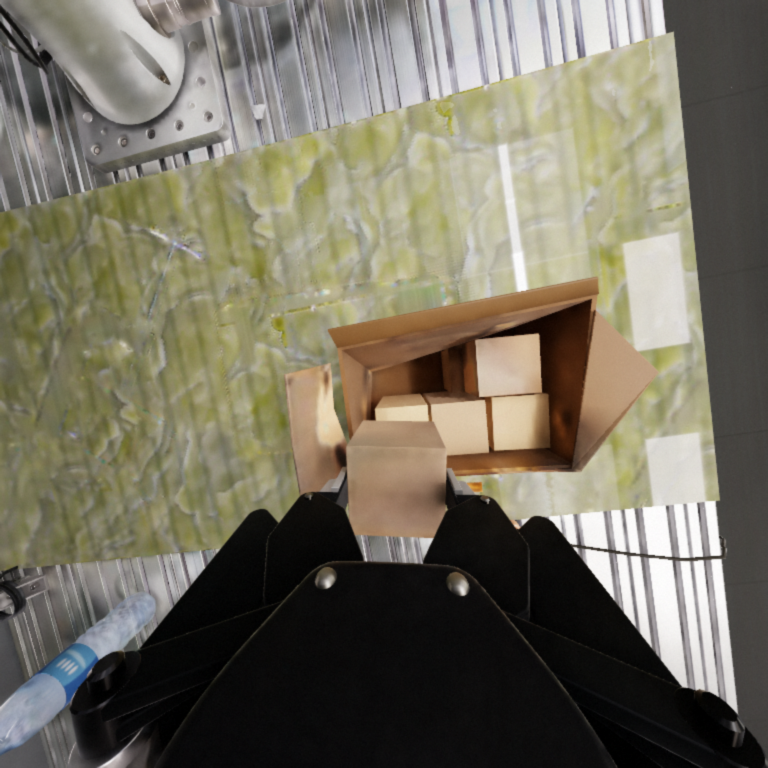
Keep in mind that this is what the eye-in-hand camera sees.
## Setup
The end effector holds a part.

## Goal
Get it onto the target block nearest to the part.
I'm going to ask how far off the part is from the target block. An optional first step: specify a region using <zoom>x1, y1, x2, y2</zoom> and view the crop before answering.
<zoom>320, 360, 480, 520</zoom>
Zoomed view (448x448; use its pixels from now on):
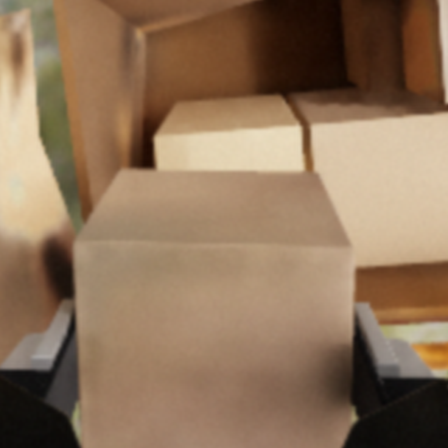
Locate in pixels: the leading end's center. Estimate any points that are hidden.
[219, 263]
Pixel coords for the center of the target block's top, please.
[232, 204]
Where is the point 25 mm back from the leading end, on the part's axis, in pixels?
[219, 304]
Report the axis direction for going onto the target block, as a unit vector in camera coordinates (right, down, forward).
[0.08, -0.07, 0.99]
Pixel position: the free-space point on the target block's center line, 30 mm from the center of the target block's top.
[231, 228]
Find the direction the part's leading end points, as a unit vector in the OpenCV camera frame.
[0.06, -0.14, 0.99]
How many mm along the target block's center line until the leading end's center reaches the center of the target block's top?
Can't tell exactly at this size: roughly 49 to 76 mm. A closer look would help.
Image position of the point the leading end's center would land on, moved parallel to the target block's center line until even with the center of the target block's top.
[222, 205]
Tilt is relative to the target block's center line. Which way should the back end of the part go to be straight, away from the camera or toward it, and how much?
Toward the camera, 4 degrees.
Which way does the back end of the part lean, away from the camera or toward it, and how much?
Away from the camera, 4 degrees.
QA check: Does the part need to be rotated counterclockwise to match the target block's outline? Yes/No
Yes
